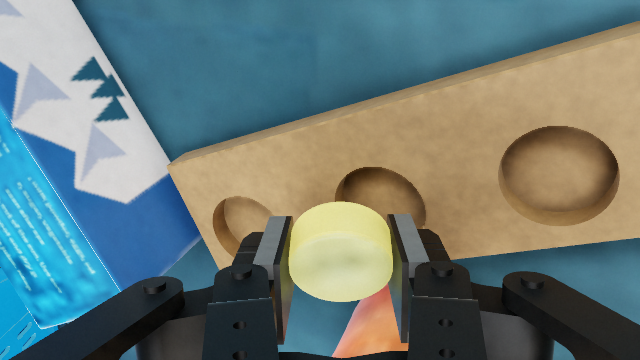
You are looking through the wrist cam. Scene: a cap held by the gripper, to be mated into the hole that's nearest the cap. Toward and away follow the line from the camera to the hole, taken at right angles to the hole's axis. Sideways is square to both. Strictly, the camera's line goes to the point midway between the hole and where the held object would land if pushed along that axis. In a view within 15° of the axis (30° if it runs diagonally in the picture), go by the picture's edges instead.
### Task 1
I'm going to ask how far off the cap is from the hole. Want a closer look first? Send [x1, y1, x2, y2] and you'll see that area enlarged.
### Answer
[240, 110, 450, 320]
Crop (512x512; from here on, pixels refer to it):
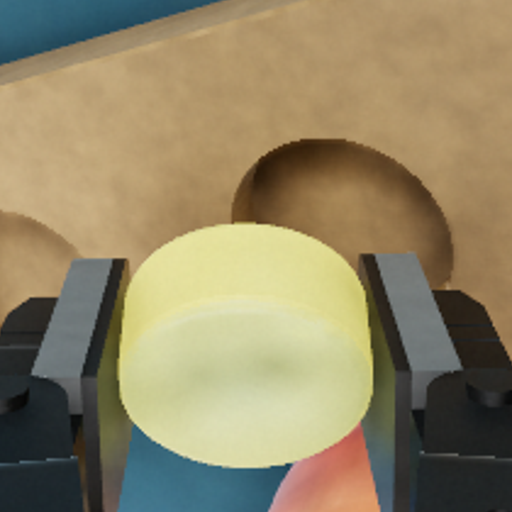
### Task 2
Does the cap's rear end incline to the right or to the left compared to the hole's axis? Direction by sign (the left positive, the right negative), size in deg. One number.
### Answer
-24
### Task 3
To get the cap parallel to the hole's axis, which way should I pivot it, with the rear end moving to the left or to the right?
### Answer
left
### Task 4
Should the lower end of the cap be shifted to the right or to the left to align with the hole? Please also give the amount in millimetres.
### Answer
5.5 mm right
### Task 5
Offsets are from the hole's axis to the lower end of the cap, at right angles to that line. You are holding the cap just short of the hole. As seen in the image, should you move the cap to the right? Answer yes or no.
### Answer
Yes
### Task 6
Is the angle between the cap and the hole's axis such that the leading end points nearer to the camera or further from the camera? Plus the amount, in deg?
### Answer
3° nearer
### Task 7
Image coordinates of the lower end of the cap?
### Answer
[245, 306]
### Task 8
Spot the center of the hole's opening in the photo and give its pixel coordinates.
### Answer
[338, 242]
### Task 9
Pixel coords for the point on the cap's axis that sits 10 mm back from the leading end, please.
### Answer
[245, 369]
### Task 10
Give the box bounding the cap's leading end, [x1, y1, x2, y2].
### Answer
[125, 217, 367, 385]
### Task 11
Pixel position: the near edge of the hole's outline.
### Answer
[393, 159]
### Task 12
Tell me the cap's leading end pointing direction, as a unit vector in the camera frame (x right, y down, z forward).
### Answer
[0.03, -0.65, 0.76]
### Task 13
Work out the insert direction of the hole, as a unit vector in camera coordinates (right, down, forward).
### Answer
[0.38, -0.44, 0.81]
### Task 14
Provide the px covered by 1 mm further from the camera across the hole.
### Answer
6.2
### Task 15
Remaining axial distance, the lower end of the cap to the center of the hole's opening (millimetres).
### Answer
19.0 mm
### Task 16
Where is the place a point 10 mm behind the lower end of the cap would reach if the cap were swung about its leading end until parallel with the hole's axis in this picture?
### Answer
[215, 351]
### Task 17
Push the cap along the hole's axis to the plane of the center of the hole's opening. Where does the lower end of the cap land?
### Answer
[296, 231]
